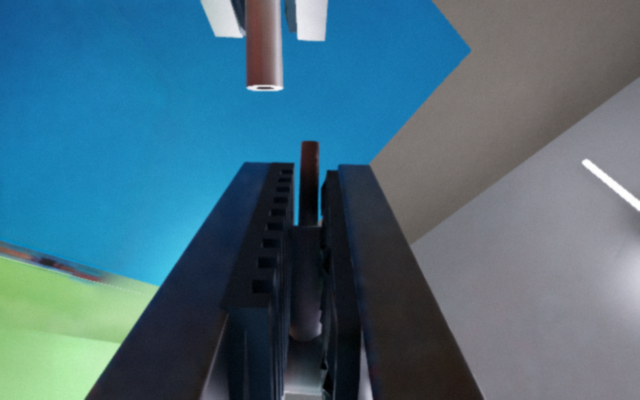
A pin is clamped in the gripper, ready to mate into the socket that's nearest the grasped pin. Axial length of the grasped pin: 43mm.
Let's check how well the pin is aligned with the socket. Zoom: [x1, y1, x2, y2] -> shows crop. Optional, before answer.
[150, 20, 400, 270]
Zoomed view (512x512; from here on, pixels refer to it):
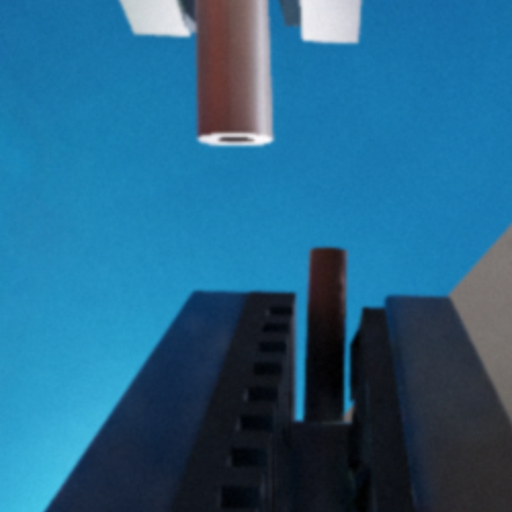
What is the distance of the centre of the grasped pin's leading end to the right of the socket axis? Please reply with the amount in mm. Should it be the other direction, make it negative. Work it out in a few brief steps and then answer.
Leading end at (328, 247), socket at (235, 138)
Gap along the axis ≈ 9.2 mm
Pushed straight in, it lands at (332, 137)
Its miss has a component of 96.2 px to the right
Scale that way ≈ 11.78 px/mm
Offset = 96.2 / 11.78 = 8.2 mm
Answer: 8.2
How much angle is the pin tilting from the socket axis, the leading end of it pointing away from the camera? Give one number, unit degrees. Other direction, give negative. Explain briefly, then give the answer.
If it were straight, the pin would be seen about 86° from end-on
It's seen about 80° from end-on
Its tail end leans 86 - 80 = 6° nearer to the camera, so its leading end points further from the camera
Answer: 6
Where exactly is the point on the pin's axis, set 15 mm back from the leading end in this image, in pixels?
(323, 424)
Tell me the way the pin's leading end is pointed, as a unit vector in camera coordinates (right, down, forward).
[0.03, -1.00, 0.03]
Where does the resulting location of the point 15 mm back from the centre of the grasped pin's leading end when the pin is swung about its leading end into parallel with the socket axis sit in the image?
(322, 422)
